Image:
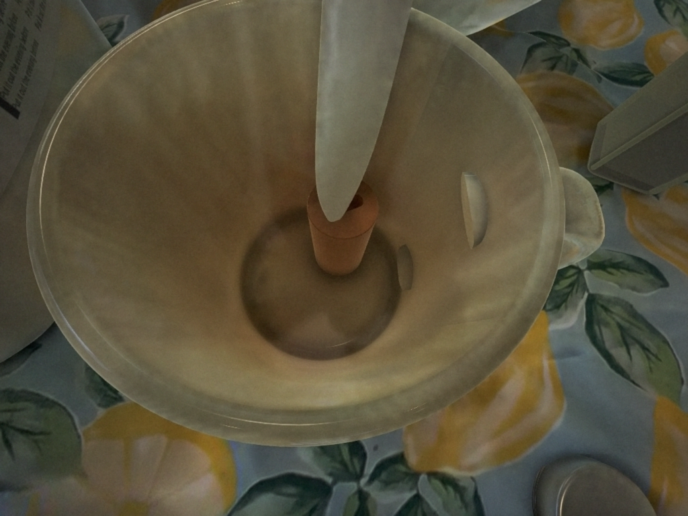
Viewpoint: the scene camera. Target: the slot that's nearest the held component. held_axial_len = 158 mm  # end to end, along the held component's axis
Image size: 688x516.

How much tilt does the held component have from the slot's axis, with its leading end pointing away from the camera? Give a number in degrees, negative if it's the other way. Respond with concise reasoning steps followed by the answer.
If it were straight, the held component would be seen about 26° from end-on
It's seen about 34° from end-on
Its tail end leans 34 - 26 = 8° farther from the camera, so its leading end points closer to the camera
=> -8
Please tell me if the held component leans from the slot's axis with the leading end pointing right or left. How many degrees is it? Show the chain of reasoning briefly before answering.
Leading end at (333, 219)
30 mm back along its center line: (347, 128)
If it were straight, that would be at (335, 144)
The difference has a component of 11.5 px right
At about 5.64 px/mm, that's 11.5 / 5.64 = 2.0 mm
Its tail end leans asin(2.0 / 30) = 4° that way, so its leading end points left
=> 4 degrees left
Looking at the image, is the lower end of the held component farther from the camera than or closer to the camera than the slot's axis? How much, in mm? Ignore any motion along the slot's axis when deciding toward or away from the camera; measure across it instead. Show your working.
Leading end at (333, 219), slot at (343, 205)
Gap along the axis ≈ 8.7 mm
Pushed straight in, it lands at (333, 232)
Its miss has a component of 27.5 px closer to the camera
Scale that way ≈ 2.85 px/mm
Offset = 27.5 / 2.85 = 9.6 mm
=> 9.6 mm closer
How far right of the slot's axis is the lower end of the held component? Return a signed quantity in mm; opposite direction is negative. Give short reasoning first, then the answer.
Leading end at (333, 219), slot at (343, 205)
Gap along the axis ≈ 8.7 mm
Pushed straight in, it lands at (333, 232)
Its miss has a component of 8.2 px left
Scale that way ≈ 3.14 px/mm
Offset = 8.2 / 3.14 = 2.6 mm
=> -2.6
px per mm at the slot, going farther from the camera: 2.8
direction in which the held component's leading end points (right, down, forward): [-0.12, 0.42, 0.90]
